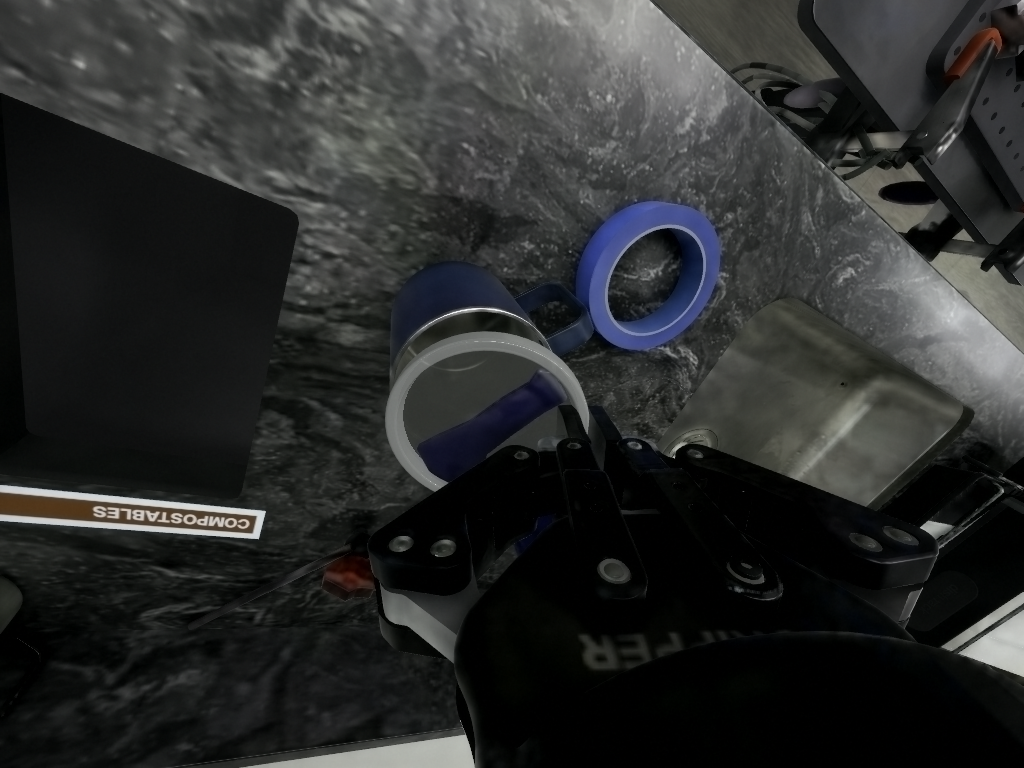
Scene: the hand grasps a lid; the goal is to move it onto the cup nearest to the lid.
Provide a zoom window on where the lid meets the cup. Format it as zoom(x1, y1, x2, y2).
zoom(300, 260, 670, 630)
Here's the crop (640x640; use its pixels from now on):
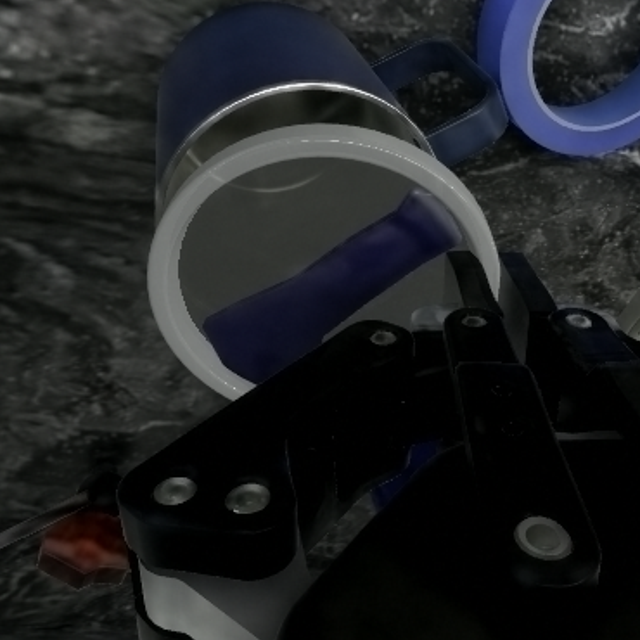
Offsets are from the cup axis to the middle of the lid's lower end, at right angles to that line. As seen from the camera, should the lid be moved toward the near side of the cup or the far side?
near
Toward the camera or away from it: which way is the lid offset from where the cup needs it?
Away
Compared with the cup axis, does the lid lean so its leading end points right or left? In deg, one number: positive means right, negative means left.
13
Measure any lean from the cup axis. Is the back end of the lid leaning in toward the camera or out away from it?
toward
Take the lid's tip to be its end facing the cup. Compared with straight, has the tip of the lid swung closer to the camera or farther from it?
farther
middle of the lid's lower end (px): [326, 281]
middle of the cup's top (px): [306, 222]
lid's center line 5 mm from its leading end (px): [325, 292]
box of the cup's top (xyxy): [154, 83, 443, 335]
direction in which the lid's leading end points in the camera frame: [-0.01, -0.50, 0.87]
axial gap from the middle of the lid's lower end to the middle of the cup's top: 28.4 mm
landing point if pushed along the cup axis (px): [307, 225]
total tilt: 14°
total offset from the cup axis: 1.2 mm
